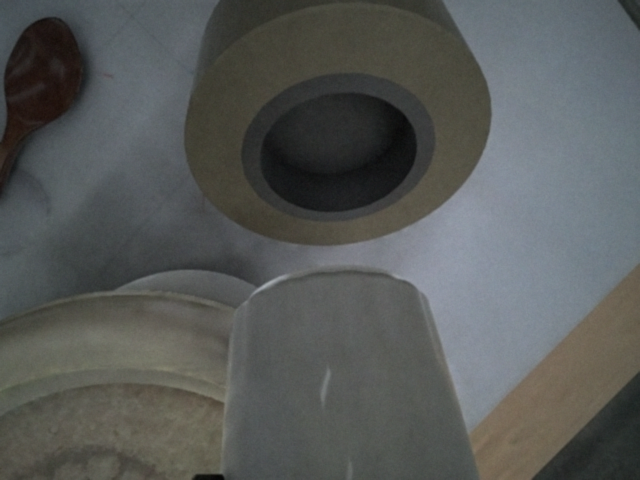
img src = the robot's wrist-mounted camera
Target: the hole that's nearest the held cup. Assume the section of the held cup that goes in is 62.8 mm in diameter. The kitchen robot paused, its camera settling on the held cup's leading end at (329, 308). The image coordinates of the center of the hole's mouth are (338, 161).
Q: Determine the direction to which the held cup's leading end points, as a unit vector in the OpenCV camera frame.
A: [-0.08, -0.81, 0.58]
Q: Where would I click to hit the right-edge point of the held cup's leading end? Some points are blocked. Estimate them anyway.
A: (414, 298)
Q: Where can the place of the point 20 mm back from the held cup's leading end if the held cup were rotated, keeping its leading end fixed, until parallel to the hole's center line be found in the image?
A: (336, 370)
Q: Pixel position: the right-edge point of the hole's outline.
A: (417, 151)
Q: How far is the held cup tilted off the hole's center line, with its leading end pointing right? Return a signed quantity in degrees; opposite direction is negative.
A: 0
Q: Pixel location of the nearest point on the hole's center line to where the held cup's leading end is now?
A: (359, 305)
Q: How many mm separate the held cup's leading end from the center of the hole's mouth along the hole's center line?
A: 67.1 mm
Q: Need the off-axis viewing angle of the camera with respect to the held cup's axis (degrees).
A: 65
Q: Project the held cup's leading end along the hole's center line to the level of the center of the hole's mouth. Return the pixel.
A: (315, 165)
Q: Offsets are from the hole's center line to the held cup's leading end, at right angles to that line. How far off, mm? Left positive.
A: 9.7 mm
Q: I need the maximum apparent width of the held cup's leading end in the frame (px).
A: 172
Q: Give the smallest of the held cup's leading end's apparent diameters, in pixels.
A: 76
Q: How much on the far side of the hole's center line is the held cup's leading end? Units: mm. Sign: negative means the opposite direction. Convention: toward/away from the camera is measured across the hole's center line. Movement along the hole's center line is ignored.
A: 0.1
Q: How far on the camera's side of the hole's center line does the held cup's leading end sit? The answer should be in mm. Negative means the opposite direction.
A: -0.1
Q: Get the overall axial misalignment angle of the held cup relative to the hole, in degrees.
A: 1
